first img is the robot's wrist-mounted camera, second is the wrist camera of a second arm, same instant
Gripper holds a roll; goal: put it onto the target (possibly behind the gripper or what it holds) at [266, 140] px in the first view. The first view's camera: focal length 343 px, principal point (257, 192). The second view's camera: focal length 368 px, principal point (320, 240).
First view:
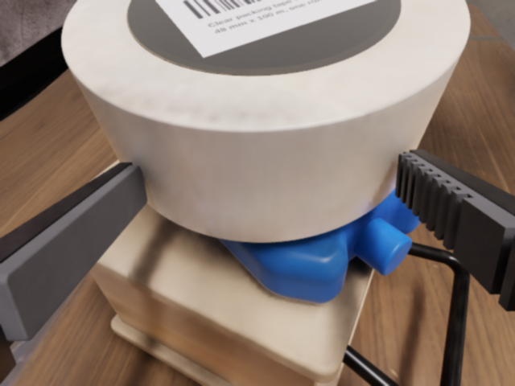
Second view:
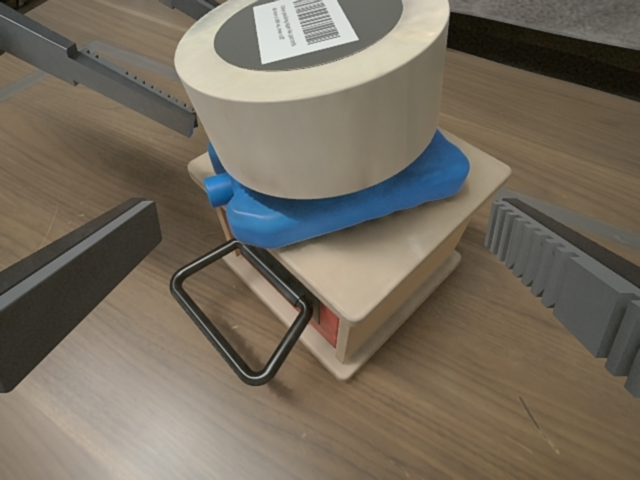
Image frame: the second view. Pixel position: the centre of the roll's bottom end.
(323, 117)
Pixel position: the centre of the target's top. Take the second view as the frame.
(333, 143)
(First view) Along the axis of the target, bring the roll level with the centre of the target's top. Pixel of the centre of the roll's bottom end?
(266, 148)
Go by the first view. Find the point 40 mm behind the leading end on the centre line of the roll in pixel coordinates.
(263, 23)
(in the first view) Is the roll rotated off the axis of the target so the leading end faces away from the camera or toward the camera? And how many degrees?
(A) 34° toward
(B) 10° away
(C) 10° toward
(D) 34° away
B
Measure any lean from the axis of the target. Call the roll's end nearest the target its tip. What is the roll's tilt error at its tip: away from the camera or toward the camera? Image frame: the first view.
The tip is off by 10° away from the camera.
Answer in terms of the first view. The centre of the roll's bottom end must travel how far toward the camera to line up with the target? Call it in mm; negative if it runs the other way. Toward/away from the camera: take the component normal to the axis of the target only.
-6.3
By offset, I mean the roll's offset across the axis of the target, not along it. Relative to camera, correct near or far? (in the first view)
Far
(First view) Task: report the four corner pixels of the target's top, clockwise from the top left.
(131, 117), (248, 72), (444, 170), (305, 279)
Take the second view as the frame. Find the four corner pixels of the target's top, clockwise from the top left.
(206, 126), (403, 82), (471, 160), (236, 226)
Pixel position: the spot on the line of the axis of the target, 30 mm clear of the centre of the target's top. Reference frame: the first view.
(264, 78)
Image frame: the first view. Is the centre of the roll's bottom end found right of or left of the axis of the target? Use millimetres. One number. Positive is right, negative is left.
-0.2
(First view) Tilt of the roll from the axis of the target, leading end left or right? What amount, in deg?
0°
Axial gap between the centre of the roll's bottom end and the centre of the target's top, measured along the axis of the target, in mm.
15.1 mm
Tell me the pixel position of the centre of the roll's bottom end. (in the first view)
(265, 118)
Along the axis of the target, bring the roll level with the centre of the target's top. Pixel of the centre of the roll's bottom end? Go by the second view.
(323, 140)
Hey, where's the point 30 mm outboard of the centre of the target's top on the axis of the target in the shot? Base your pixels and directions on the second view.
(335, 95)
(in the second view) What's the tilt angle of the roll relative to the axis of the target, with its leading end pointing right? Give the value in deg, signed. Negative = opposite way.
10
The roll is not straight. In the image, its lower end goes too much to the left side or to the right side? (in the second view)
right
